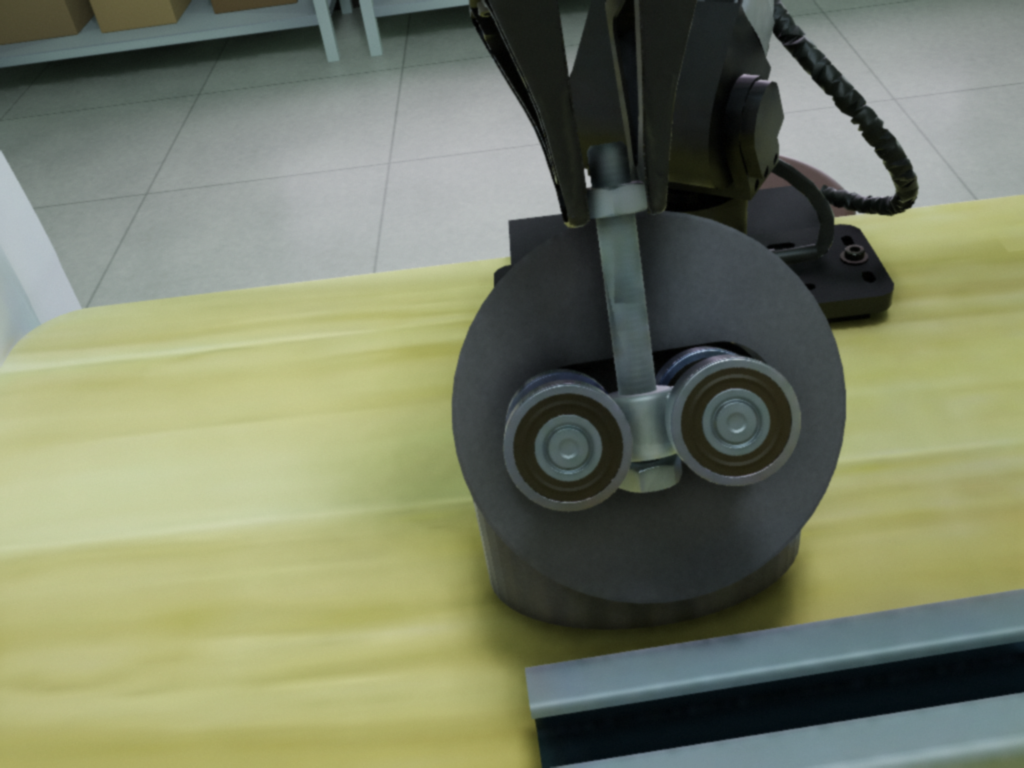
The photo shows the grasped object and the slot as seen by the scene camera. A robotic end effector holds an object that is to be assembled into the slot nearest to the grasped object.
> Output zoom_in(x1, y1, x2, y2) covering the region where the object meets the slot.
zoom_in(330, 180, 900, 750)
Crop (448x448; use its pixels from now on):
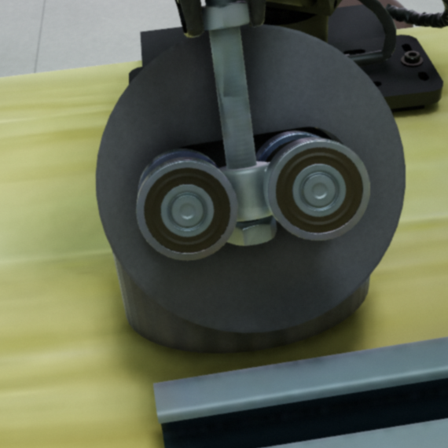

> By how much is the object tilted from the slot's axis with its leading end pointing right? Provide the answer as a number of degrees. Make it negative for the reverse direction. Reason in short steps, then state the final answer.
Leading end at [237, 182]
30 mm back along its center line: [247, 193]
If it were straight, that would be at [249, 192]
The difference has a component of 1.9 px left
At about 2.74 px/mm, that's 1.9 / 2.74 = 0.7 mm
Its tail end leans asin(0.7 / 30) = 1° that way, so its leading end points right
=> 1

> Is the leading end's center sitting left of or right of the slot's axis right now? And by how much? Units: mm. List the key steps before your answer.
Leading end at [237, 182], slot at [251, 181]
Gap along the axis ≈ 1.3 mm
Pushed straight in, it lands at [237, 182]
Its miss has a component of 13.9 px left
Scale that way ≈ 2.47 px/mm
Offset = 13.9 / 2.47 = 5.6 mm
=> 5.6 mm left

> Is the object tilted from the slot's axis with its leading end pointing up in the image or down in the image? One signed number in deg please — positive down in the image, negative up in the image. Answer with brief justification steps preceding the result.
Leading end at [237, 182]
30 mm back along its center line: [247, 193]
If it were straight, that would be at [249, 192]
The difference has a component of 1.2 px down in the image
At about 2.72 px/mm, that's 1.2 / 2.72 = 0.4 mm
Its tail end leans asin(0.4 / 30) = 1° that way, so its leading end points up in the image
=> -1

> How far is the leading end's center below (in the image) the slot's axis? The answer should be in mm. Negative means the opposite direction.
0.5
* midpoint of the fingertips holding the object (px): [224, 30]
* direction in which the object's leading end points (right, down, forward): [0.01, -0.10, 0.99]
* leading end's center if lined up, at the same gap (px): [251, 181]
